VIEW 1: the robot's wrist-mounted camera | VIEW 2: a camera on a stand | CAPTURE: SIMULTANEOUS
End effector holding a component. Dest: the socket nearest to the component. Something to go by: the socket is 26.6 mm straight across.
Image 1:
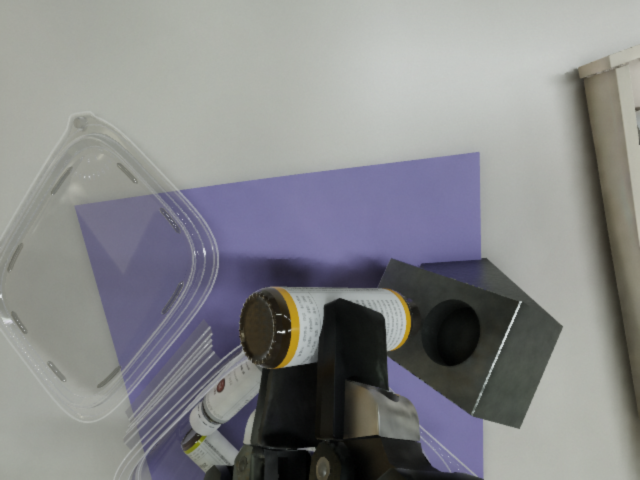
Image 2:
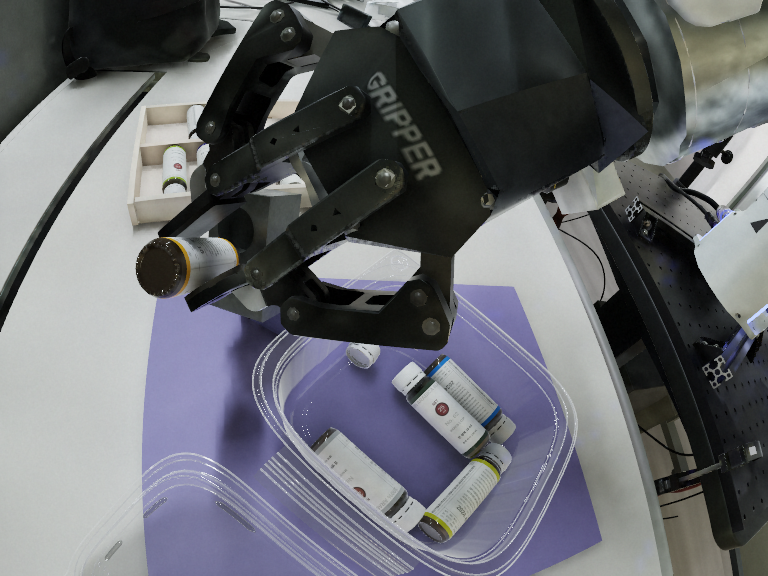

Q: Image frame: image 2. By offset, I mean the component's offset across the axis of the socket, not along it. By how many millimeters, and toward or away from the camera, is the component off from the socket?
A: 2.2 mm away from the camera.
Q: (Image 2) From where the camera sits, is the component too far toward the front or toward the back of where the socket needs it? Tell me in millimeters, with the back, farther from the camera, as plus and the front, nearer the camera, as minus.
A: +2.2 mm
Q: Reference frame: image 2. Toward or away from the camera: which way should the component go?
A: Toward the camera
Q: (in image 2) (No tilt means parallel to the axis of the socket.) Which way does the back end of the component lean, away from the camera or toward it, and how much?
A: Toward the camera, 18 degrees.
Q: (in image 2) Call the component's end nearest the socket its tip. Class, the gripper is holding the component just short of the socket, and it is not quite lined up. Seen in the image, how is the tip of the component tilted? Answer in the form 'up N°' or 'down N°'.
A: down 5°
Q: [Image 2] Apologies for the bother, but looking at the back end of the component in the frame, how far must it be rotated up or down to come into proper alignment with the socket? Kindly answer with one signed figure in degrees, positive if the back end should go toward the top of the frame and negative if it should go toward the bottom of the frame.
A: -5°
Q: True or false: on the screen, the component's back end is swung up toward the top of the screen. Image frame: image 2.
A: True
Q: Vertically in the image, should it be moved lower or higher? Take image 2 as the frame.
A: Higher
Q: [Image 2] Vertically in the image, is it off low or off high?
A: Low
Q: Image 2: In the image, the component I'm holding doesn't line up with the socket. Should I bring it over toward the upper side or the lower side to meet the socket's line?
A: upper
